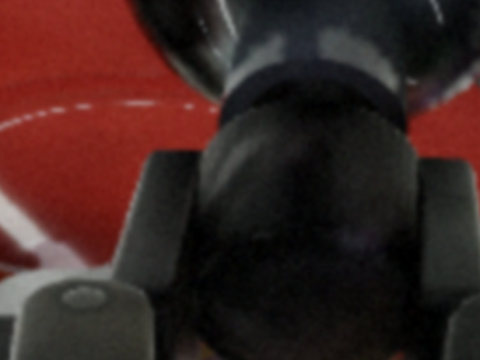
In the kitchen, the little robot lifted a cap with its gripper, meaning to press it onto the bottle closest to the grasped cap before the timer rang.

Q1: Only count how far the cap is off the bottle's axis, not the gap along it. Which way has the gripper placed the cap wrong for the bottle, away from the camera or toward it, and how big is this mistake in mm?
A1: Away from the camera, 6.2 mm.
